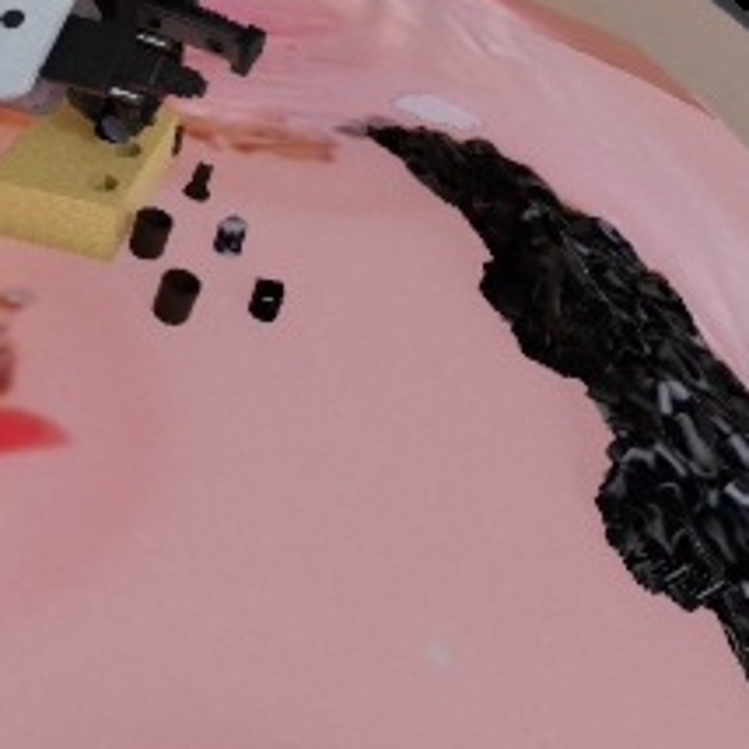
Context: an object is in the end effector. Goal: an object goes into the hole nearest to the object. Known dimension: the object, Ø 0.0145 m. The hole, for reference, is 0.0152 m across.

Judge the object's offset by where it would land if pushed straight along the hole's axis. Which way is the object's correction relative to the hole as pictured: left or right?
Right
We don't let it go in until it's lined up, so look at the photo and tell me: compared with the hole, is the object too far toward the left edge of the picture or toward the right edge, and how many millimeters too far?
Toward the left edge, 5.3 mm
